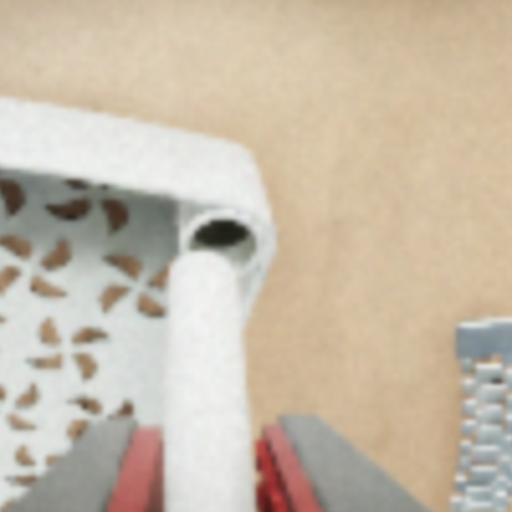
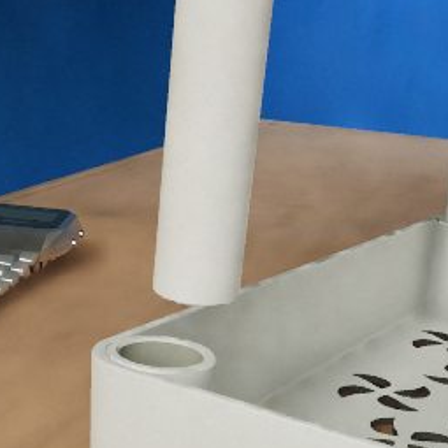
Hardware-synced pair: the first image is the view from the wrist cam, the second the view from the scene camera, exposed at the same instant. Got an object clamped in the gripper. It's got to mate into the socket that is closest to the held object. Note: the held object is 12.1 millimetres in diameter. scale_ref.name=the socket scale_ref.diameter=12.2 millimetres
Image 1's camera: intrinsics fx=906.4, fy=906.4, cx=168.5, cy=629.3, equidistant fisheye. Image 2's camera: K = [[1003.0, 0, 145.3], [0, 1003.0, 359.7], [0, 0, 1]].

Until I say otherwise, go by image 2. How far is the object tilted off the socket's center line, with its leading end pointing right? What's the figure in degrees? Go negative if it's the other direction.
0

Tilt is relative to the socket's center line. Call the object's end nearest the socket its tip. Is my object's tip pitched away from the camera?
Yes.

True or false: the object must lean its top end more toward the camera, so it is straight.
False

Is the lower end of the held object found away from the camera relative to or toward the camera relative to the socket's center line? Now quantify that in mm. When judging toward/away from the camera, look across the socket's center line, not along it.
0.8 mm toward
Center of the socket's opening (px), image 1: (223, 247)
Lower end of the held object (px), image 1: (202, 279)
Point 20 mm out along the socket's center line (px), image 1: (229, 312)
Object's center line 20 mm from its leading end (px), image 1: (204, 344)
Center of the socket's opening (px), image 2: (161, 352)
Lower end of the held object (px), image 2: (195, 292)
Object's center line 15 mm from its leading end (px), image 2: (206, 187)
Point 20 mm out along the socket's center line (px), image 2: (172, 216)
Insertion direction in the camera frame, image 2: [-0.07, 0.94, 0.33]
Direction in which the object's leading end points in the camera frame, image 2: [-0.07, 0.92, 0.39]
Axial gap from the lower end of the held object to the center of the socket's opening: 9.7 mm
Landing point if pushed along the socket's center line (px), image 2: (189, 356)
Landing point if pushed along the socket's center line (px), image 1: (200, 249)

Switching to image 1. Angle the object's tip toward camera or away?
toward
